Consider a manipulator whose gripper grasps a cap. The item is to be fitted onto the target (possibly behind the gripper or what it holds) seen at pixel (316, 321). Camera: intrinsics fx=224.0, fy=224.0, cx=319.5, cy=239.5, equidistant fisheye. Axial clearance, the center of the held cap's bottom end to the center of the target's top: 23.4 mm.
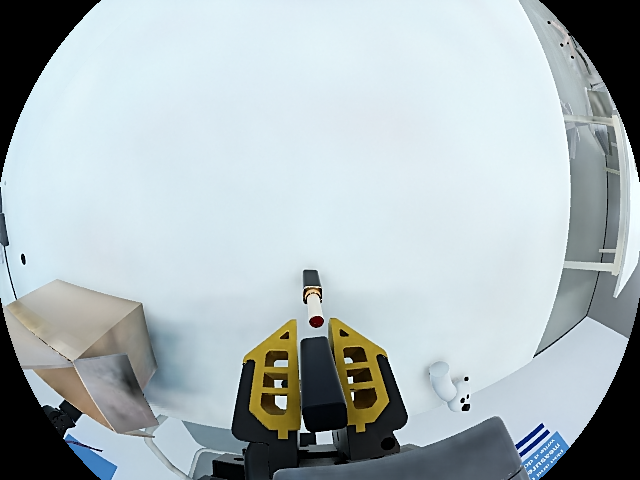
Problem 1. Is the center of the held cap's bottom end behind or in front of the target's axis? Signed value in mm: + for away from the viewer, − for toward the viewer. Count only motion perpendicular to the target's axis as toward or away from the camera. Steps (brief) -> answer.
Leading end at (315, 349), target at (316, 321)
Gap along the axis ≈ 23.4 mm
Pushed straight on, it lands at (312, 326)
Its miss has a component of 4.1 px away from the viewer
Scale that way ≈ 1.35 px/mm
Offset = 4.1 / 1.35 = 3.0 mm
So: 3.0
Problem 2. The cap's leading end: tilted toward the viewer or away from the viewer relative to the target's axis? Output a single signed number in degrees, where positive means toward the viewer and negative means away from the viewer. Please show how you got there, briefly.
If it were straight, the cap would be seen about 38° from end-on
It's seen about 29° from end-on
Its rear end leans 38 - 29 = 9° toward the viewer, so its leading end points away from the viewer
So: -9
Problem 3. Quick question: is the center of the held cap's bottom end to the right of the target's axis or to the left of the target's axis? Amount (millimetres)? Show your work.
Leading end at (315, 349), target at (316, 321)
Gap along the axis ≈ 23.4 mm
Pushed straight on, it lands at (312, 326)
Its miss has a component of 4.4 px to the left
Scale that way ≈ 1.63 px/mm
Offset = 4.4 / 1.63 = 2.7 mm
So: Left, 2.7 mm
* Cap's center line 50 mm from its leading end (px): (325, 414)
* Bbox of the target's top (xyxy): [308, 315, 324, 328]
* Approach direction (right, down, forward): [-0.09, -0.18, 0.98]
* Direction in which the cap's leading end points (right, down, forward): [-0.08, -0.01, 1.00]
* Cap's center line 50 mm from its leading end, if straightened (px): (325, 428)
